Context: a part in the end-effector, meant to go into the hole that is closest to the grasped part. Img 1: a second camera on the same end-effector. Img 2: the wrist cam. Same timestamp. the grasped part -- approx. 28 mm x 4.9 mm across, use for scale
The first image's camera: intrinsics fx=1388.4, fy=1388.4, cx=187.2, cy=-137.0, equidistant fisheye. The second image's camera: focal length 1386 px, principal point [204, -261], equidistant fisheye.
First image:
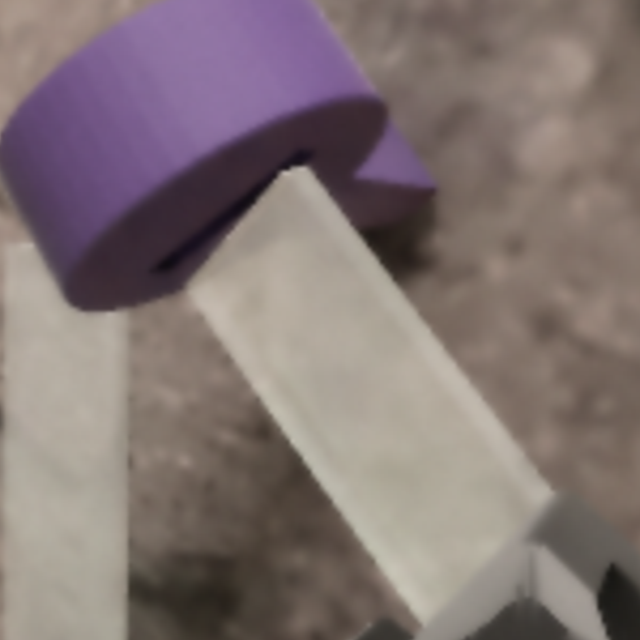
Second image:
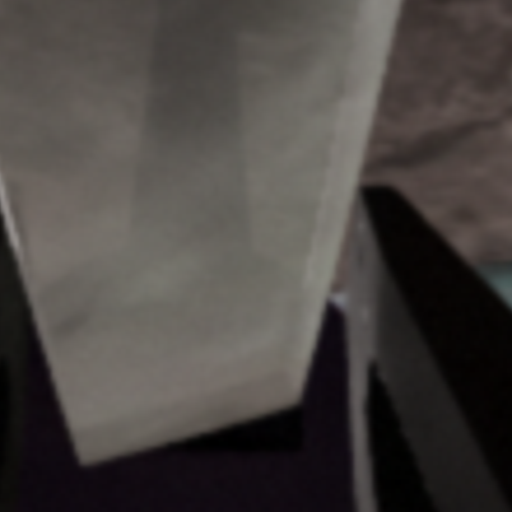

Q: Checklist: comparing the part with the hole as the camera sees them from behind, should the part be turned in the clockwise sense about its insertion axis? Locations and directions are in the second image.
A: Yes

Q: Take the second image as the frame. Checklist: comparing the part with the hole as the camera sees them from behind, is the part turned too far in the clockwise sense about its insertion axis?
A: No

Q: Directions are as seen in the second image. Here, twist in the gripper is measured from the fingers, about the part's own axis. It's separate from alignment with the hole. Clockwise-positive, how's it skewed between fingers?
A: -18°

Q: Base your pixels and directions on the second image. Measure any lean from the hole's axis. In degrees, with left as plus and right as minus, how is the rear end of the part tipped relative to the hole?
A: +3°

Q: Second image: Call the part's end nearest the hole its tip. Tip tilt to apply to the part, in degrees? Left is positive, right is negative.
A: +3°

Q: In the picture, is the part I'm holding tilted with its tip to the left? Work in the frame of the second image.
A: No
